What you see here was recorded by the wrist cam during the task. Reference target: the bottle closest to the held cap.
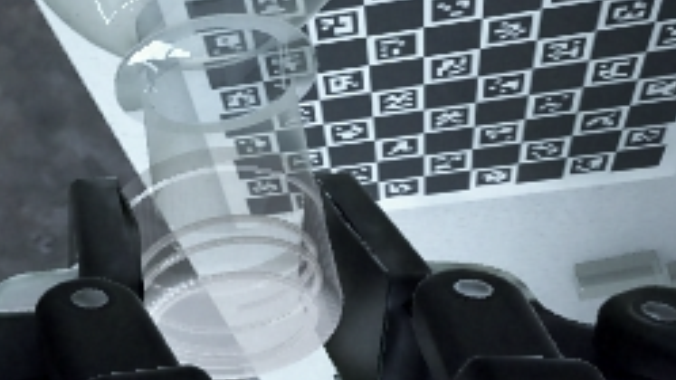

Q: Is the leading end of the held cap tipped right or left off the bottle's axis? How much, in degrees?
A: Left, 1°
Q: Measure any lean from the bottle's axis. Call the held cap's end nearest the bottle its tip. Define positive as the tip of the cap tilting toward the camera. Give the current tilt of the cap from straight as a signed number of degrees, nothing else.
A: -11
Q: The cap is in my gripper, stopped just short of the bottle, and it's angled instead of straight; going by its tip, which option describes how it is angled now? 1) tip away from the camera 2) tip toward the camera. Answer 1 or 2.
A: 1
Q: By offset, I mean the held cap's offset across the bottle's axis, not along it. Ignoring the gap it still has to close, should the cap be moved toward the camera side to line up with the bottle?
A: Yes
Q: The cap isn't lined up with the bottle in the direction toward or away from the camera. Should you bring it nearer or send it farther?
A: Nearer
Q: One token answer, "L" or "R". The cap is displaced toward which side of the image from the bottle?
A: L
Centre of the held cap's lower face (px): [214, 215]
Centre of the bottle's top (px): [217, 90]
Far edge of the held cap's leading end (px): [224, 273]
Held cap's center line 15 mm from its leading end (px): [229, 301]
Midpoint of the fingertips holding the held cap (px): [207, 230]
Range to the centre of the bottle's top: 17.8 cm
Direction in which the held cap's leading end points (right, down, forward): [-0.04, -0.76, 0.65]
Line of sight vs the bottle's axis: 58°
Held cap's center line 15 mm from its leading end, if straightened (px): [228, 310]
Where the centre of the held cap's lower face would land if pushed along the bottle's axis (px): [197, 100]
